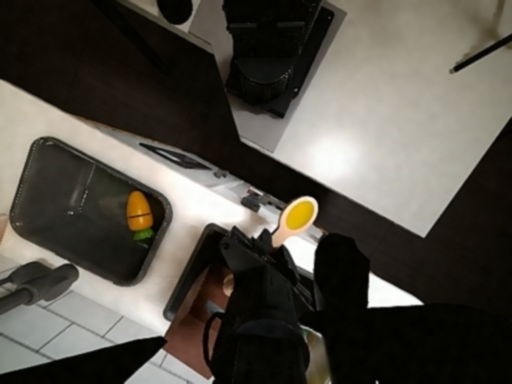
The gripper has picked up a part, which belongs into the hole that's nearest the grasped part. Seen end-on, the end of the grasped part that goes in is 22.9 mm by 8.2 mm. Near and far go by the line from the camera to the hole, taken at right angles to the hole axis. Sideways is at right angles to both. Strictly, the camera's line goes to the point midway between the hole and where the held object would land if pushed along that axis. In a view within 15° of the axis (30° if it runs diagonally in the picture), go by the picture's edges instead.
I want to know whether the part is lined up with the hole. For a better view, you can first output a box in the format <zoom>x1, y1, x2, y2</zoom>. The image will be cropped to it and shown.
<zoom>160, 240, 260, 340</zoom>
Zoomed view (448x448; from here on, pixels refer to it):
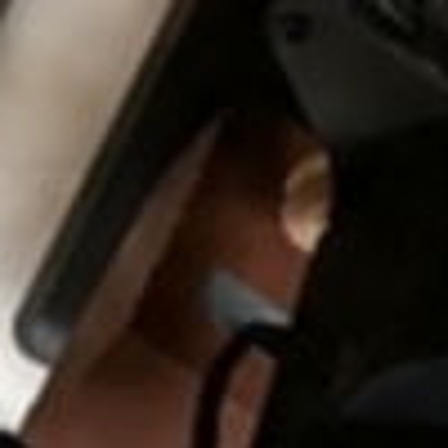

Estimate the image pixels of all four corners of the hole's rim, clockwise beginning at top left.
[218, 269], [297, 327], [288, 371], [203, 310]

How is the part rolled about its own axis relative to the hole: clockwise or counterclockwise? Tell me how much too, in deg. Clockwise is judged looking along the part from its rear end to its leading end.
counterclockwise, 1°

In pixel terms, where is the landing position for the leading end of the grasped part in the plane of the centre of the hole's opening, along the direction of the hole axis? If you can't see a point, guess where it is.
[257, 278]

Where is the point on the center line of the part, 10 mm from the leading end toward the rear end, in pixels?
[323, 206]

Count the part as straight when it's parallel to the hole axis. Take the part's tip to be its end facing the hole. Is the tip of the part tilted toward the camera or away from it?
toward

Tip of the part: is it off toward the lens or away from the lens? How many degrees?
Toward the lens, 5°

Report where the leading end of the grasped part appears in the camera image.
[298, 234]

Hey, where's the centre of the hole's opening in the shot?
[252, 319]

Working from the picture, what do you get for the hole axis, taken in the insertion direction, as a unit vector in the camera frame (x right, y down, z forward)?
[-0.65, 0.75, 0.11]

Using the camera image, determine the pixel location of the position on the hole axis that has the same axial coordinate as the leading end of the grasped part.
[295, 272]

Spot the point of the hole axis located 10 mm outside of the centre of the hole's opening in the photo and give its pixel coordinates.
[277, 292]

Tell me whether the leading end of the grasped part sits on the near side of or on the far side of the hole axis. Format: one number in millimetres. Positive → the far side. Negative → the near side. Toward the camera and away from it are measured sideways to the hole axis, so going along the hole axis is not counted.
8.9

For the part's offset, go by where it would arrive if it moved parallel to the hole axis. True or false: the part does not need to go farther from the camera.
True
